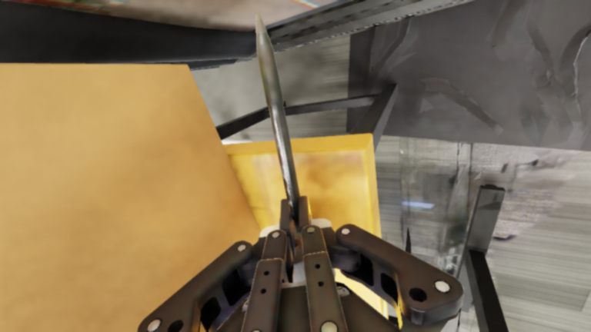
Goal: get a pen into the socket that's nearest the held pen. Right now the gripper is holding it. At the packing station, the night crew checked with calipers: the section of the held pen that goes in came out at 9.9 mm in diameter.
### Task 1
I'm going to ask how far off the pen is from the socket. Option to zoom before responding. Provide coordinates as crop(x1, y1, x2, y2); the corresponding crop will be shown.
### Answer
crop(250, 170, 350, 270)
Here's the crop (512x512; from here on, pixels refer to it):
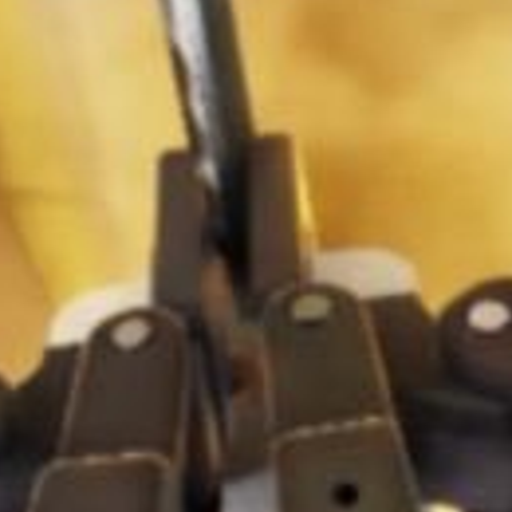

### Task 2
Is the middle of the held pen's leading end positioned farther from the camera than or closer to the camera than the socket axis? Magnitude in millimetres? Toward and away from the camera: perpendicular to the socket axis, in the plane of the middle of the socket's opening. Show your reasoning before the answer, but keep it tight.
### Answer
Leading end at (256, 310), socket at (222, 378)
Gap along the axis ≈ 11.3 mm
Pushed straight in, it lands at (279, 373)
Its miss has a component of 17.8 px closer to the camera
Scale that way ≈ 3.77 px/mm
Offset = 17.8 / 3.77 = 4.7 mm
Answer: Closer, 4.7 mm

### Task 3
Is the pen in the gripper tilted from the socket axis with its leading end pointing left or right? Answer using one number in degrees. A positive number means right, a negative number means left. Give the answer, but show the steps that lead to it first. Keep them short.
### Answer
Leading end at (256, 310)
30 mm back along its center line: (221, 129)
If it were straight, that would be at (188, 133)
The difference has a component of 31.0 px right
At about 7.15 px/mm, that's 31.0 / 7.15 = 4.3 mm
Its rear end leans asin(4.3 / 30) = 8° that way, so its leading end points left
Answer: -8

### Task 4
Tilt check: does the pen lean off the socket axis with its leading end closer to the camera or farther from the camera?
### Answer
Farther

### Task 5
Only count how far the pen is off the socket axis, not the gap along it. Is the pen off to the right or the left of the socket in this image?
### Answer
The right

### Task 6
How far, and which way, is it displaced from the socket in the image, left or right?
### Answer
8.4 mm right

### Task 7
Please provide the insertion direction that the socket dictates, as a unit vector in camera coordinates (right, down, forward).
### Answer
[0.32, 0.90, 0.28]

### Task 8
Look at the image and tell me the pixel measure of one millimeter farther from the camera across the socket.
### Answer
3.7

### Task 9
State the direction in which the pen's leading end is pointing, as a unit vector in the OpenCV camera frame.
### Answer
[0.17, 0.93, 0.33]

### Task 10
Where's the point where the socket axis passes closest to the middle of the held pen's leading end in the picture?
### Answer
(197, 317)
